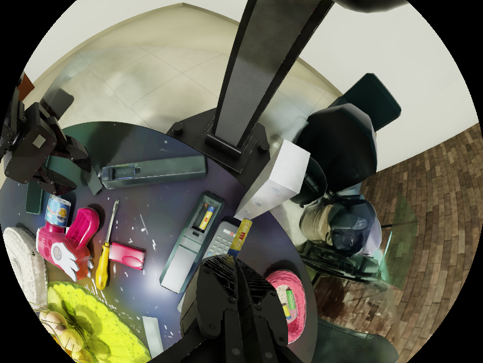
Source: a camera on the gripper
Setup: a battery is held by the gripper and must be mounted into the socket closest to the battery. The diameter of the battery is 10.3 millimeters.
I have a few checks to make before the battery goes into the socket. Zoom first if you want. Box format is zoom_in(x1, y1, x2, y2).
zoom_in(190, 170, 290, 270)
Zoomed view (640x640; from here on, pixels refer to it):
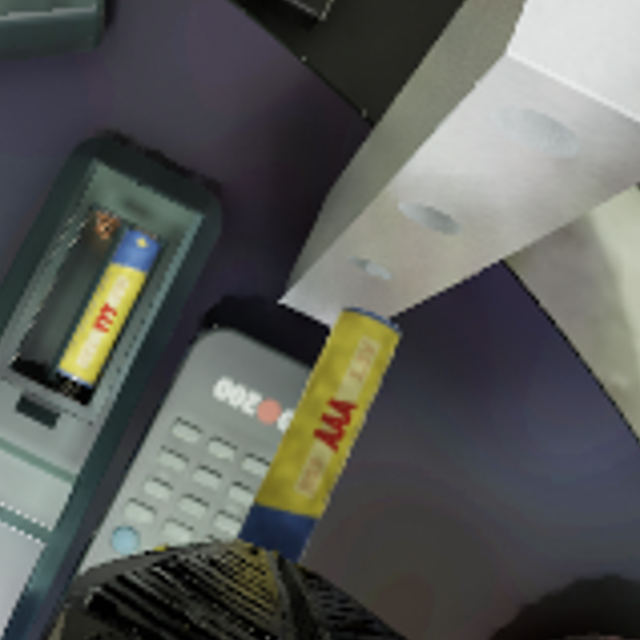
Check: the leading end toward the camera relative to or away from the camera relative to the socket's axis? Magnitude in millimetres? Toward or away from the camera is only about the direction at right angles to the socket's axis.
Hard to tell from this view: somewhere between 8 mm toward and 2 mm away. A closer look or another angle would help.
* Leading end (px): (372, 318)
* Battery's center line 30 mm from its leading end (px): (294, 491)
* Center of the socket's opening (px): (430, 218)
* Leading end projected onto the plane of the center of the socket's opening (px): (419, 212)
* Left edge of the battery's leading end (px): (342, 305)
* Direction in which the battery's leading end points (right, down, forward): [0.41, -0.83, 0.39]
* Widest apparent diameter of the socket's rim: 71 px
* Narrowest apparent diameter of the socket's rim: 20 px
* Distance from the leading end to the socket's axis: 2 mm
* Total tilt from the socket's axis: 2°
